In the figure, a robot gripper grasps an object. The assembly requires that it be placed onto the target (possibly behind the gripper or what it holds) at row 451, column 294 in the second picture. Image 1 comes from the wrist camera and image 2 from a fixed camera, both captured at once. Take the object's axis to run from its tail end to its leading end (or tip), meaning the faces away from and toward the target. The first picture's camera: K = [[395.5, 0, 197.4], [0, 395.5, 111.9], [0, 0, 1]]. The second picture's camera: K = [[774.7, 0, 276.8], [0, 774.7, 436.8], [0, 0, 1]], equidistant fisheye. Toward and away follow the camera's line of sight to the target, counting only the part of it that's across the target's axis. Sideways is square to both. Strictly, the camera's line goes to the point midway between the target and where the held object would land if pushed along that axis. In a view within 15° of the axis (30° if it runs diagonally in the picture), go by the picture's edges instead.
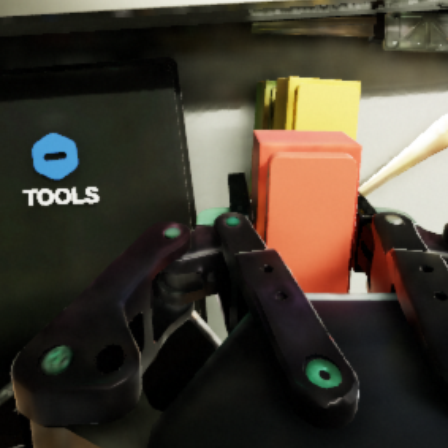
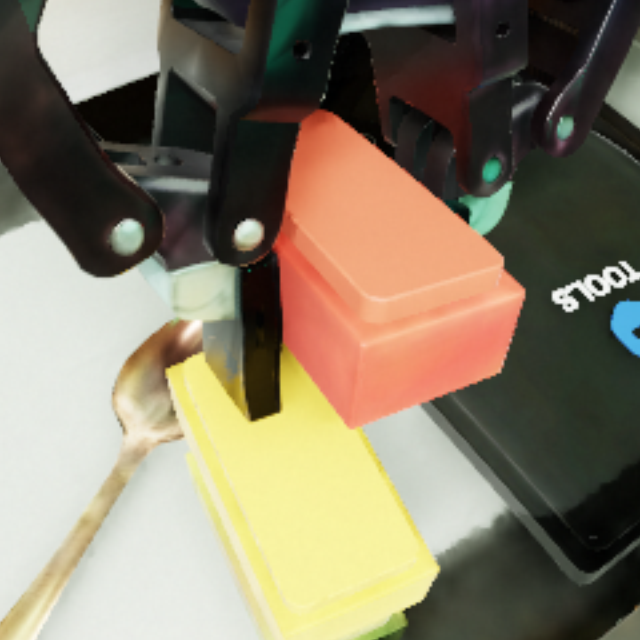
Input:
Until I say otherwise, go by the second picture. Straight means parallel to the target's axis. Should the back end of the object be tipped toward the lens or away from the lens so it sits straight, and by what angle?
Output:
Toward the lens, 10.9°
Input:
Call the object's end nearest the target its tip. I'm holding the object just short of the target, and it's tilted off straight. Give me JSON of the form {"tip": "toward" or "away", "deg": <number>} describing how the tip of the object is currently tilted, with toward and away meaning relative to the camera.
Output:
{"tip": "toward", "deg": 10.9}
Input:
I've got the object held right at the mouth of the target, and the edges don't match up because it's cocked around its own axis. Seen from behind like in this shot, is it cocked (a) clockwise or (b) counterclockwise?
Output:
b
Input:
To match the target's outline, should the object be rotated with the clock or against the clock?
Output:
with
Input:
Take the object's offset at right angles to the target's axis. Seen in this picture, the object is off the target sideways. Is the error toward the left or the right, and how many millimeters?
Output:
Toward the right, 5.9 mm
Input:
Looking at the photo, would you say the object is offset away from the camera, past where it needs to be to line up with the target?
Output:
Yes
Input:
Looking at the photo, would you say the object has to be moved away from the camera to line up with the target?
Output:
No
